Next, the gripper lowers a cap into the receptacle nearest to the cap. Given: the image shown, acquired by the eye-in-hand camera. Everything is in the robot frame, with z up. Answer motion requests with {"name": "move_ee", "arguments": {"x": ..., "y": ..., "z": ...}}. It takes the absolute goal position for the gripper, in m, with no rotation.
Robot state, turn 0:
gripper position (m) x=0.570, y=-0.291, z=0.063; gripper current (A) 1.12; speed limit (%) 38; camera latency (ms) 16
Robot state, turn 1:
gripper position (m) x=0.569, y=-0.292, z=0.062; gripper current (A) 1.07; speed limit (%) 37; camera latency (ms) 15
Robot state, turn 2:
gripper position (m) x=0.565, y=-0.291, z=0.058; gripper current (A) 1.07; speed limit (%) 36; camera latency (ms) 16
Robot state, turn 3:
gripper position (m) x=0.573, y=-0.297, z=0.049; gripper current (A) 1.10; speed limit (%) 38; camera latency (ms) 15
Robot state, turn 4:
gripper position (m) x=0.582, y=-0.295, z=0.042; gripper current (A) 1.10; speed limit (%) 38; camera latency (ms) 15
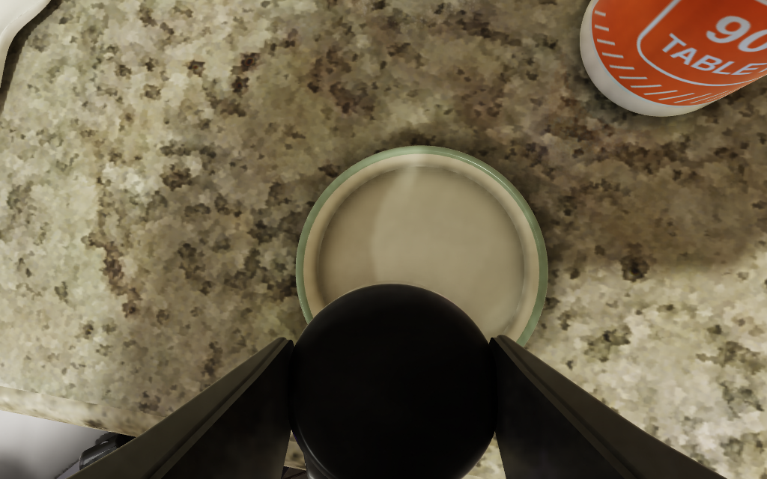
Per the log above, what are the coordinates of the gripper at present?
x=0.582, y=-0.295, z=0.042
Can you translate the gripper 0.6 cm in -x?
{"name": "move_ee", "arguments": {"x": 0.576, "y": -0.295, "z": 0.042}}
